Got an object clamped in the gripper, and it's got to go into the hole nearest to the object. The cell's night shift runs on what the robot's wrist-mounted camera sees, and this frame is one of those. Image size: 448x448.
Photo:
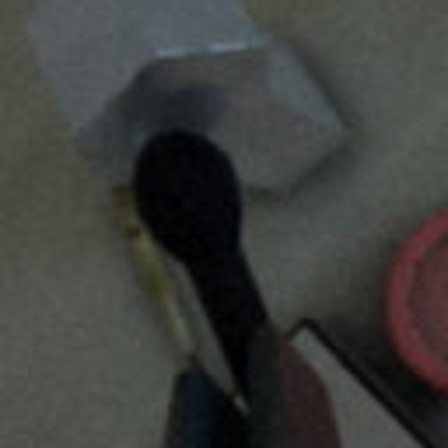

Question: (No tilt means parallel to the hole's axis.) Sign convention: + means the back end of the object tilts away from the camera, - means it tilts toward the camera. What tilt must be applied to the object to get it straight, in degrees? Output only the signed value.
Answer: +4
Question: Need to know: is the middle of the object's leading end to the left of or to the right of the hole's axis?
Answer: Left
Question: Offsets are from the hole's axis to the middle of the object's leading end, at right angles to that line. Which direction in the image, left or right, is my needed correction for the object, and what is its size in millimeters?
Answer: Right, 6.2 mm
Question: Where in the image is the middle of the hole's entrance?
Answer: [181, 120]
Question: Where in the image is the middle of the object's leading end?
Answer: [164, 139]
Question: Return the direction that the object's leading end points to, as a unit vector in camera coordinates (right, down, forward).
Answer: [-0.35, -0.78, 0.52]
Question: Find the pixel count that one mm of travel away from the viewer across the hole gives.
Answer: 1.9
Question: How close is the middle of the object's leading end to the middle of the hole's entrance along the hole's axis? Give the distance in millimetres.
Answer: 2.7 mm
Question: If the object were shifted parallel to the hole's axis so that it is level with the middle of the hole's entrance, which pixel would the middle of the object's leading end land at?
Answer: [160, 131]
